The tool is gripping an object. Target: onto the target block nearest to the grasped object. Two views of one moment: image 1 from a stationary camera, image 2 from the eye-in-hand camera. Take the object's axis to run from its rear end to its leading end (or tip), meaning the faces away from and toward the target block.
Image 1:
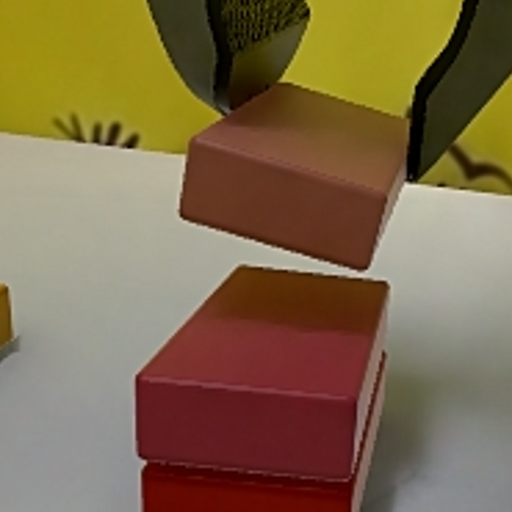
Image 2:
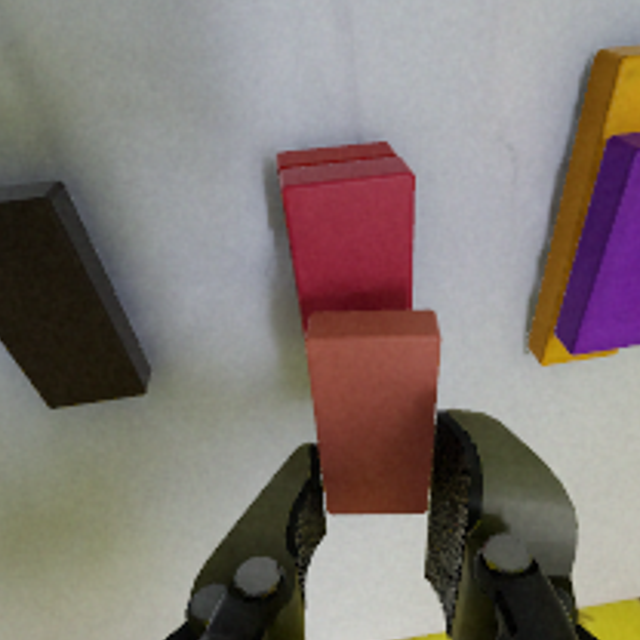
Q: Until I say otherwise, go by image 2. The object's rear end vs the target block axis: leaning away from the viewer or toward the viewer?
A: Toward
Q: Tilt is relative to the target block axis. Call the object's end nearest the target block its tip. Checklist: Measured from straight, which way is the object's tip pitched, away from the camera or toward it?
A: The tip is pitched 6.5° away from the camera.
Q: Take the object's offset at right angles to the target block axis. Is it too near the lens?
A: No
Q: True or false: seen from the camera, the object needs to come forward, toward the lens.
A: True
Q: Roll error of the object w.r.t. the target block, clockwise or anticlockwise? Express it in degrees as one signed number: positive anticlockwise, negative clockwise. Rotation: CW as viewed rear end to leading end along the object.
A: -1.5
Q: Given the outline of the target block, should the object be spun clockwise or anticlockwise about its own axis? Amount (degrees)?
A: 1.5° anticlockwise
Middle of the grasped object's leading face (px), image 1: [309, 198]
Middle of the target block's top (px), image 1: [285, 318]
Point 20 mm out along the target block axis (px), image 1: [291, 192]
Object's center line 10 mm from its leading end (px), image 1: [321, 143]
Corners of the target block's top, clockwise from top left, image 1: [235, 262], [392, 279], [359, 400], [127, 375]
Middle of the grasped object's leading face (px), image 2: [374, 408]
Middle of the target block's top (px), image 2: [357, 302]
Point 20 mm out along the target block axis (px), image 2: [372, 348]
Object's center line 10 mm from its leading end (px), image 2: [375, 433]
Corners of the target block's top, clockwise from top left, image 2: [279, 186], [418, 170], [412, 382], [314, 397]
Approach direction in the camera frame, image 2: [-0.17, -0.69, 0.71]
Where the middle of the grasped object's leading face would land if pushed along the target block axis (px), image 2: [365, 374]
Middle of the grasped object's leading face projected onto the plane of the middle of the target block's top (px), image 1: [305, 278]
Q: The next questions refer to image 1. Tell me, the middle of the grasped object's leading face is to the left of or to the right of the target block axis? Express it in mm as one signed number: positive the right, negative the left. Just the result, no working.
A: 3
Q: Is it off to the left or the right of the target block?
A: right
